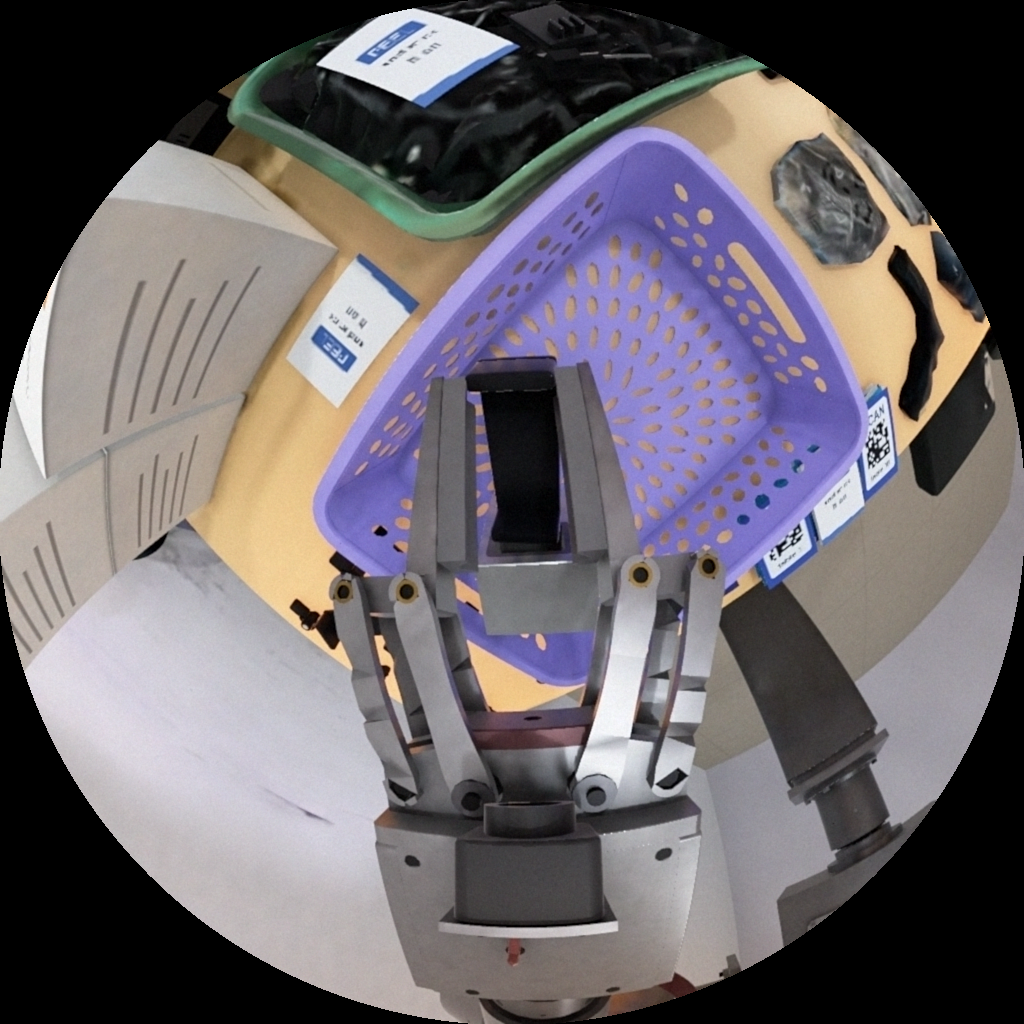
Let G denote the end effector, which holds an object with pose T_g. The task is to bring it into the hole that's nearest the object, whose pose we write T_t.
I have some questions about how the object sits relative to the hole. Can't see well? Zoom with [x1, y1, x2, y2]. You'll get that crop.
[280, 280, 630, 630]
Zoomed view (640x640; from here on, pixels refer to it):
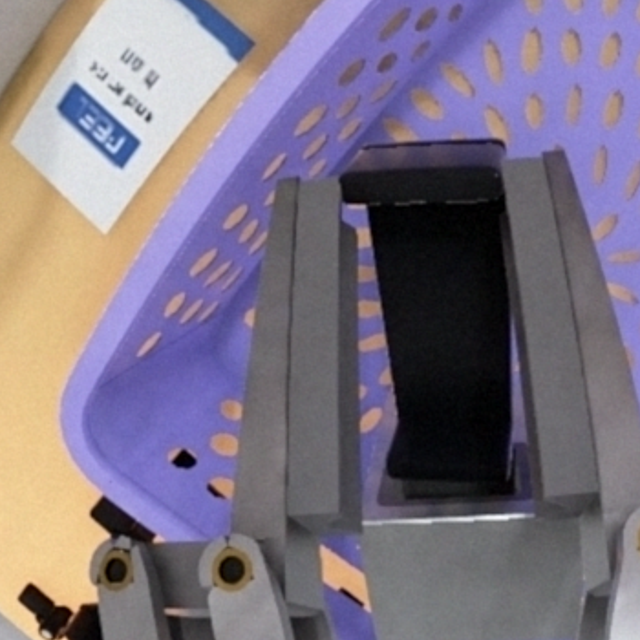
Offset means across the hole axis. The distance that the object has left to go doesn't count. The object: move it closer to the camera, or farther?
Closer
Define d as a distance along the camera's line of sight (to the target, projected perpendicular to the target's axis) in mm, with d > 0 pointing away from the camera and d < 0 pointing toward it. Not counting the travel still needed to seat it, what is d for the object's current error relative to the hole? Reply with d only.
4.7
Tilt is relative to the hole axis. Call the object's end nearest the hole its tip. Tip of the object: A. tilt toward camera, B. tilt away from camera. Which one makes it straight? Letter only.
A
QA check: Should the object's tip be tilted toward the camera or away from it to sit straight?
The tip should be tilted 12° toward the camera.
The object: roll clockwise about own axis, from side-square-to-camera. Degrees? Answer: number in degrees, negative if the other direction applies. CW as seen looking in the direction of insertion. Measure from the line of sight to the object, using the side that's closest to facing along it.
+10
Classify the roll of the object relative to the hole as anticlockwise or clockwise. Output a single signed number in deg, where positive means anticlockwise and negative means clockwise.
-7
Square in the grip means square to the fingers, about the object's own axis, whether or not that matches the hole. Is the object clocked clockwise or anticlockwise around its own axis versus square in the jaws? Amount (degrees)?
clockwise, 9°
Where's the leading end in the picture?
(452, 454)
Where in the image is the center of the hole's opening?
(456, 472)
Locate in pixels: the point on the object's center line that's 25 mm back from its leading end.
(444, 372)
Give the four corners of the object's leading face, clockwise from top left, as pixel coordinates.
(401, 424), (513, 427), (509, 487), (385, 482)
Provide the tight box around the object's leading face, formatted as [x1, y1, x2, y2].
[385, 424, 513, 487]
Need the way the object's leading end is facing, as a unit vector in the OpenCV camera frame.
[0.09, 0.77, 0.63]
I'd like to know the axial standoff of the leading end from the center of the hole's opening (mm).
2.6 mm
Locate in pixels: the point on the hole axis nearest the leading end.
(455, 463)
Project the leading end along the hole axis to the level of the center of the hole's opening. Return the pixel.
(452, 462)
